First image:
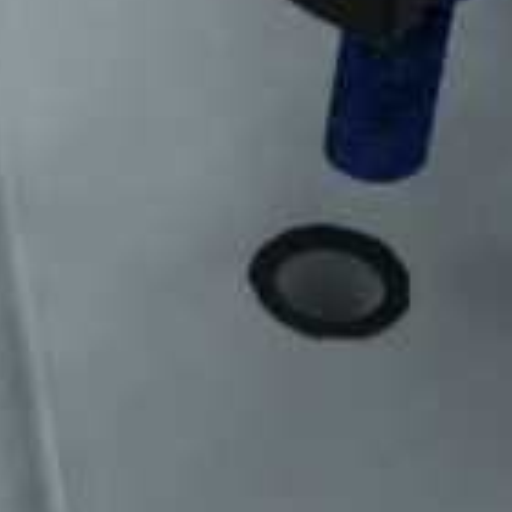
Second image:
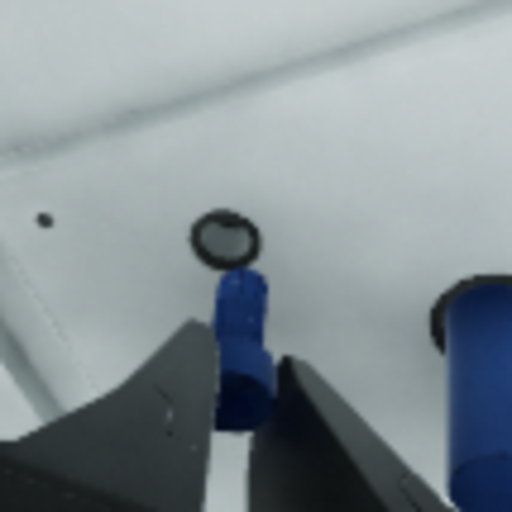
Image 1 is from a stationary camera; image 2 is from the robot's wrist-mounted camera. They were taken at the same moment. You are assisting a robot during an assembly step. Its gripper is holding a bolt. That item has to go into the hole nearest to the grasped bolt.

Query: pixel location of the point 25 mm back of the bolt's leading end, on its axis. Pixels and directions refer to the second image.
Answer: x=232, y=388

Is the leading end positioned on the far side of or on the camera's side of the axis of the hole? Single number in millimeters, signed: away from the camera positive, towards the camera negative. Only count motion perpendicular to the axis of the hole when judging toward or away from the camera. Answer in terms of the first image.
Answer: 4.3

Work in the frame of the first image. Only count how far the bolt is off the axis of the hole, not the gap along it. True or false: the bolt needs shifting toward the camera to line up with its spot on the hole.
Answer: True

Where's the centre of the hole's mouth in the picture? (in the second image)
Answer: x=225, y=241

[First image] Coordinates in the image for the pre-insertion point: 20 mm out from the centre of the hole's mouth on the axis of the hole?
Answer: x=363, y=106

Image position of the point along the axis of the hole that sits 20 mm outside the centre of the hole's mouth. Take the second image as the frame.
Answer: x=207, y=314

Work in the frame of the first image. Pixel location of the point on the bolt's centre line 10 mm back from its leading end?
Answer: x=391, y=57

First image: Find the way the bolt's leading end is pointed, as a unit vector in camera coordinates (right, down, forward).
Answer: [-0.07, 0.71, 0.70]

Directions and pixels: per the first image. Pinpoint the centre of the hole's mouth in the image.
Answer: x=330, y=281

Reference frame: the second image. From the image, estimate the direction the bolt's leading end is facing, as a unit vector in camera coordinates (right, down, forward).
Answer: [0.08, -0.49, 0.87]

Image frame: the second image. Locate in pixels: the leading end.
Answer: x=242, y=287

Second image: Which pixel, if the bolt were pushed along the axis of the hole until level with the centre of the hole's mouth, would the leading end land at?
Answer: x=251, y=248

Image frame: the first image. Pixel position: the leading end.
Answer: x=374, y=152

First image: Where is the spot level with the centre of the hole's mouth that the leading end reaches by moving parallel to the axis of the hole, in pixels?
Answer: x=356, y=247

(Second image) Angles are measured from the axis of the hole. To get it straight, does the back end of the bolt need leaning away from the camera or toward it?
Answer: Away from the camera

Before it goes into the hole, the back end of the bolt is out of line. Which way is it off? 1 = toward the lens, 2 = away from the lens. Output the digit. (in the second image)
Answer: 1
